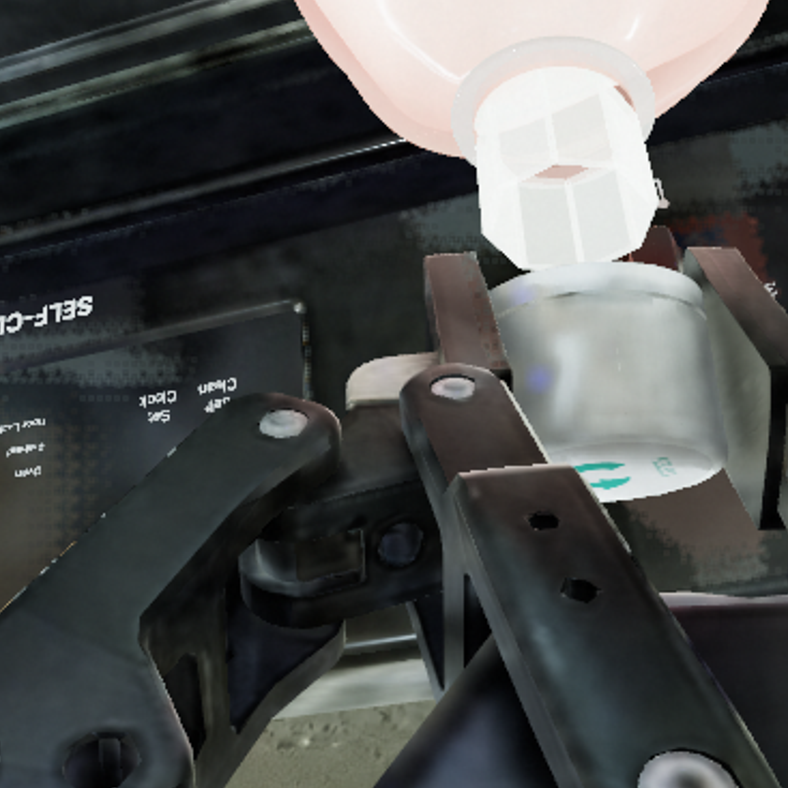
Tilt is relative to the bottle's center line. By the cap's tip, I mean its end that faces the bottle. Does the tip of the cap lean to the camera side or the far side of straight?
It leans to the camera side, by 15.2°.
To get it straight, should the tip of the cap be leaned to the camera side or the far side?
Lean it 15.2° to the far side.
